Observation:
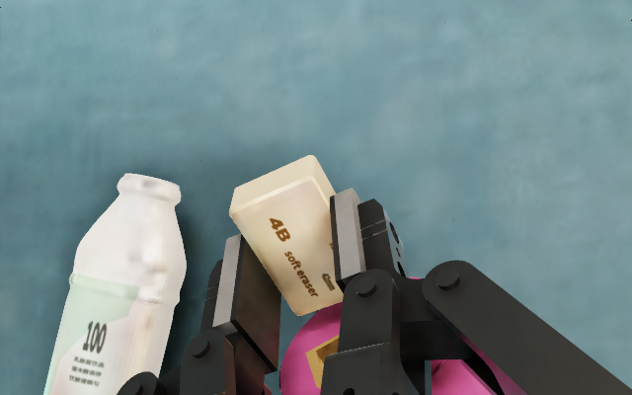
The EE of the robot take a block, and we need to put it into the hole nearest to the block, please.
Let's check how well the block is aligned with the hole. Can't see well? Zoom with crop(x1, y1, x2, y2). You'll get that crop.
crop(200, 75, 520, 395)
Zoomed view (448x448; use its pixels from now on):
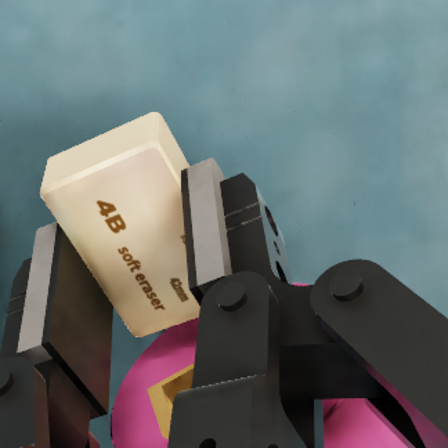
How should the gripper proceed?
Tilt the block's rear end 4° away from the camera, pivoting on its leading end. Turn it 16° counterclockwise, as seen from its rear end. Shift the block 20.0 mm toward the camera. Then slide it straight in.
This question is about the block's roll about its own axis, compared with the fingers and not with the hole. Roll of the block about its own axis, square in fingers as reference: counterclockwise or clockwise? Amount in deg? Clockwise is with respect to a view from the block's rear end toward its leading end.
0°
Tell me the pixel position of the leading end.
(191, 304)
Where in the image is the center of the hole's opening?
(230, 371)
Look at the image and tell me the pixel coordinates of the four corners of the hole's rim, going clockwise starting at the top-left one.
(161, 386), (280, 319), (305, 356), (176, 428)
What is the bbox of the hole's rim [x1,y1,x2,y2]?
[161, 319, 305, 428]
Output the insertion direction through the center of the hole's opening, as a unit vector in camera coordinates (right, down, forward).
[0.45, 0.81, 0.39]
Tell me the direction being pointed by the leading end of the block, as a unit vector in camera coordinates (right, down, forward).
[0.45, 0.76, 0.46]
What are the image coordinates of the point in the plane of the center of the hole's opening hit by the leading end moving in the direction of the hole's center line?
(203, 325)
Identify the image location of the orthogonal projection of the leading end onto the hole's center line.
(217, 349)
